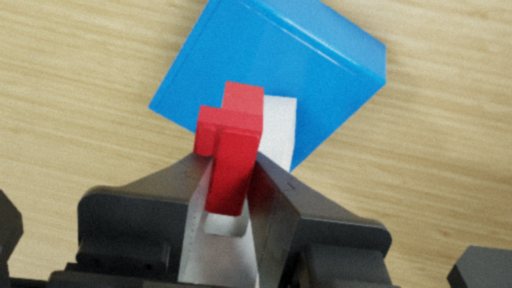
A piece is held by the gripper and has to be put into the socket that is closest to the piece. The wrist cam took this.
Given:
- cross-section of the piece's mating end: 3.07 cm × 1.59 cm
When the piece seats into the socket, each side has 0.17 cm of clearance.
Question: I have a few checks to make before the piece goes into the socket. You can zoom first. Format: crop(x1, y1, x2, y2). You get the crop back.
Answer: crop(120, 60, 330, 270)
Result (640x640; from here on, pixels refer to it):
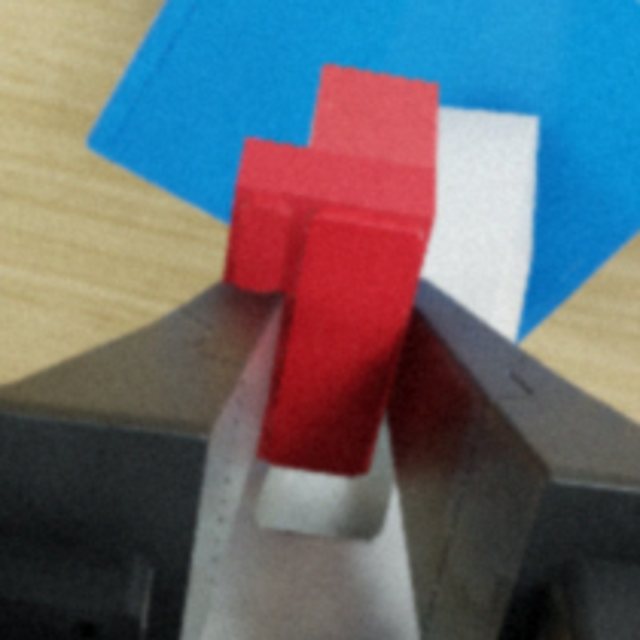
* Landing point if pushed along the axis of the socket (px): (324, 445)
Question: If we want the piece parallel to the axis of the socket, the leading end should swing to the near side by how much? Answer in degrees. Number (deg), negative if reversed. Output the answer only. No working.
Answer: 1.4
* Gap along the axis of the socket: 10.5 mm
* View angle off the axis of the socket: 41.6°
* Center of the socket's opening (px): (341, 445)
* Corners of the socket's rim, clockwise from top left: (307, 359), (423, 374), (379, 543), (249, 524)
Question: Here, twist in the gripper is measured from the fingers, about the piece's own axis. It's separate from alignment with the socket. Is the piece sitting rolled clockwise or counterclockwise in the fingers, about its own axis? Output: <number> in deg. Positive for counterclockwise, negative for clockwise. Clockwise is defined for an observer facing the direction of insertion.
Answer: -2.1
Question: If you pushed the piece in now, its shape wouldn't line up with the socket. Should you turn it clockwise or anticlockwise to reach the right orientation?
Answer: Turn it clockwise.
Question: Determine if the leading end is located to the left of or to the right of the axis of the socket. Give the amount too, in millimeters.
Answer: Left, 2.6 mm
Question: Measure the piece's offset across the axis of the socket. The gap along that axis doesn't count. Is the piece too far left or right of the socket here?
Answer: left
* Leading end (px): (320, 397)
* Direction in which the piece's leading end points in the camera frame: [-0.19, 0.74, 0.64]
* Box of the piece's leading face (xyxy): [254, 318, 378, 486]
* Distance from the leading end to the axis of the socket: 2.6 mm
